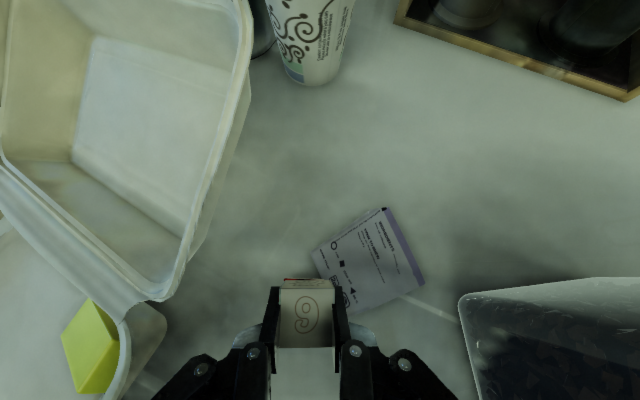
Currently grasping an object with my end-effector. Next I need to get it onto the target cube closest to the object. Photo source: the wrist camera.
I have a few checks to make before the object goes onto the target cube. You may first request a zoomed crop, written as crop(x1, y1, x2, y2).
crop(270, 250, 380, 360)
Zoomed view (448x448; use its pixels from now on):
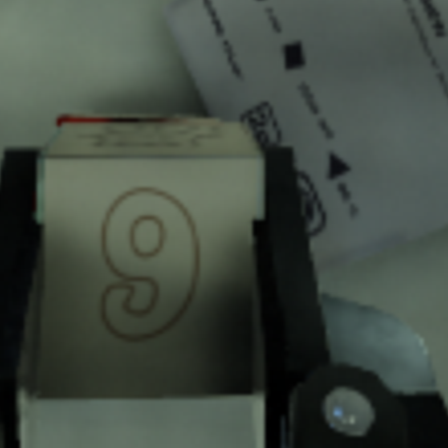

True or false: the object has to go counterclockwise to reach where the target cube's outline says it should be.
False.

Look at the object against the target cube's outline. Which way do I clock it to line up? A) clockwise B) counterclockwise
A

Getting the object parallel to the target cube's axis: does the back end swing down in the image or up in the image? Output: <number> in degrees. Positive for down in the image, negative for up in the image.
-6.0

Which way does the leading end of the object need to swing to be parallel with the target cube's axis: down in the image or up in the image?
Down

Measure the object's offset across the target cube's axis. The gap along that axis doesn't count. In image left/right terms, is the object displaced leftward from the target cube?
No

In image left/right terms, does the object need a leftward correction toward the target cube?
Yes

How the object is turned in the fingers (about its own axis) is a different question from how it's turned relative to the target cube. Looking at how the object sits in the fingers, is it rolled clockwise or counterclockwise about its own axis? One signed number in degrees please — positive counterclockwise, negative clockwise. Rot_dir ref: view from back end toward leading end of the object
-0.4

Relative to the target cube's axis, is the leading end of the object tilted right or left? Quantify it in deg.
Left, 1.4 deg
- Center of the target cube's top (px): (136, 211)
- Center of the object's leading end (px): (152, 219)
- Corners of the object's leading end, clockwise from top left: (61, 122), (245, 122), (246, 318), (55, 320)
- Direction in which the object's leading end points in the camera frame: [-0.04, 0.19, 0.98]
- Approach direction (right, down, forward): [-0.02, 0.29, 0.96]

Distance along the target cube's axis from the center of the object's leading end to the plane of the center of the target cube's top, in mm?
Can't tell exactly when looking along the axis: probably 2 to 20 mm. A side view would help.
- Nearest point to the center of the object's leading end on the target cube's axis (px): (134, 217)
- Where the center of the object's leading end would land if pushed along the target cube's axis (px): (153, 213)
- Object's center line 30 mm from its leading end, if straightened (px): (144, 248)
